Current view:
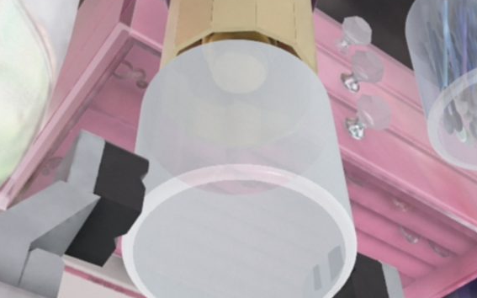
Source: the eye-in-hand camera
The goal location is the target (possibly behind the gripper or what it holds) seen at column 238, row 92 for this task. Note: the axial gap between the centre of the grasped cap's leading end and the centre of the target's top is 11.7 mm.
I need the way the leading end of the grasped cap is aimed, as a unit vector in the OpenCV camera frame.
[0.01, -0.64, 0.77]

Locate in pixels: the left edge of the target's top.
(157, 90)

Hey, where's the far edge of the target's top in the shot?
(236, 149)

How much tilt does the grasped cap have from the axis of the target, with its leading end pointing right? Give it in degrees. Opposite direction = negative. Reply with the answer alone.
-1

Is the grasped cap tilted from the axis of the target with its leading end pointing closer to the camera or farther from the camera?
Farther

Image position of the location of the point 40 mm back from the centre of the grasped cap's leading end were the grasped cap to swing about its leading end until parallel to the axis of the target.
(231, 251)

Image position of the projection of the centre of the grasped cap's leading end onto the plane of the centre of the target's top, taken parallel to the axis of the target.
(236, 93)

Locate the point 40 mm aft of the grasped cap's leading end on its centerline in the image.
(236, 237)

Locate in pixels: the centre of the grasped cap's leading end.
(235, 123)

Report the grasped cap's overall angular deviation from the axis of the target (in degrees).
7°
